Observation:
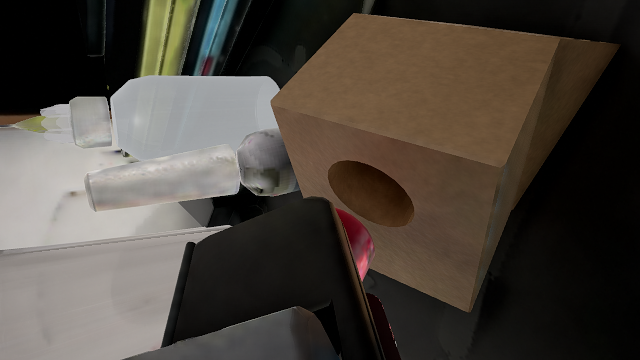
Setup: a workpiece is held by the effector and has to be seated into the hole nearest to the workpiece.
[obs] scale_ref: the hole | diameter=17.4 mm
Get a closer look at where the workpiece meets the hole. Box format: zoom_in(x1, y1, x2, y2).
zoom_in(290, 140, 450, 300)
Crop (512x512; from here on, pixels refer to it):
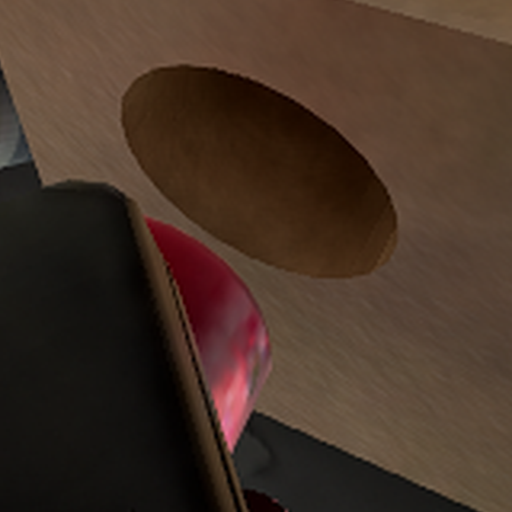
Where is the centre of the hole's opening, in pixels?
(253, 177)
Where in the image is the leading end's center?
(170, 292)
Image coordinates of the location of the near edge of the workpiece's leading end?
(211, 229)
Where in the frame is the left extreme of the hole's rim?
(123, 94)
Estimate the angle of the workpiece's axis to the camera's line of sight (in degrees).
56.8
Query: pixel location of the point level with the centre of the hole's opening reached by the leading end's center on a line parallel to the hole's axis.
(245, 176)
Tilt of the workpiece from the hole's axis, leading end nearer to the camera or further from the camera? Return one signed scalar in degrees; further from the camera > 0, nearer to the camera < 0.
8.7
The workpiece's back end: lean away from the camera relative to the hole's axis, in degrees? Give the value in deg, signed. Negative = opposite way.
-8.7
